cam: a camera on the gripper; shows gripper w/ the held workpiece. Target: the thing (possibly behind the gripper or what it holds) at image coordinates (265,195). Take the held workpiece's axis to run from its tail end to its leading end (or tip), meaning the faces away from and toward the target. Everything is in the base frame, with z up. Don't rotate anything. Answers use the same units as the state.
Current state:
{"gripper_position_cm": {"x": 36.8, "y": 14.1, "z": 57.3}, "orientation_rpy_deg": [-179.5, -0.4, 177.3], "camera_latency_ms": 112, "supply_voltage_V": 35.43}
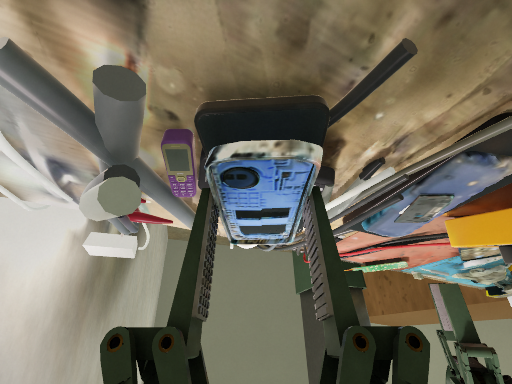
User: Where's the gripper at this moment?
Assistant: {"x": 36.8, "y": 14.1, "z": 57.3}
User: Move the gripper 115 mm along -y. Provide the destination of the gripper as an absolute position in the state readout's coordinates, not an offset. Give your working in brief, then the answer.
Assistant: Now at {"x": 36.8, "y": 14.1, "z": 57.3}
Move by {"x": 0.0, "y": -11.5, "z": 0.0}
x: 36.8 + 0.0 = 36.8
y: 14.1 - 11.5 = 2.6
z: 57.3 + 0.0 = 57.3
So: {"x": 36.8, "y": 2.6, "z": 57.3}
